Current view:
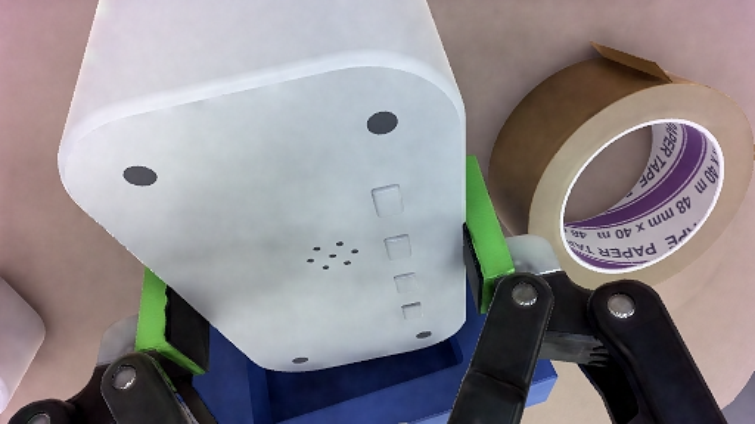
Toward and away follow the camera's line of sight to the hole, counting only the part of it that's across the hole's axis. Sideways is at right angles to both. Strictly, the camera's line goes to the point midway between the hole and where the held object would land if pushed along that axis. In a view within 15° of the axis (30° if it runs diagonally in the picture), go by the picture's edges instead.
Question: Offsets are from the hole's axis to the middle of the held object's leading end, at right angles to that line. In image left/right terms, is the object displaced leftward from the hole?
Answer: No
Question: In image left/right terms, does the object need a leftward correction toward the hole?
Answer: Yes
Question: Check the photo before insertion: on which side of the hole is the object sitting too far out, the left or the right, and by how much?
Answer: The right, 10 mm
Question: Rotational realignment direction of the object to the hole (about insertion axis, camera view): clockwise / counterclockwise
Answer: counterclockwise
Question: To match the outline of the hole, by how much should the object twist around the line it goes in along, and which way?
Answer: Anticlockwise, 6.6°.
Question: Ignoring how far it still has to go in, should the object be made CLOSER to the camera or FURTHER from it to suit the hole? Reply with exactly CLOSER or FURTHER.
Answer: CLOSER
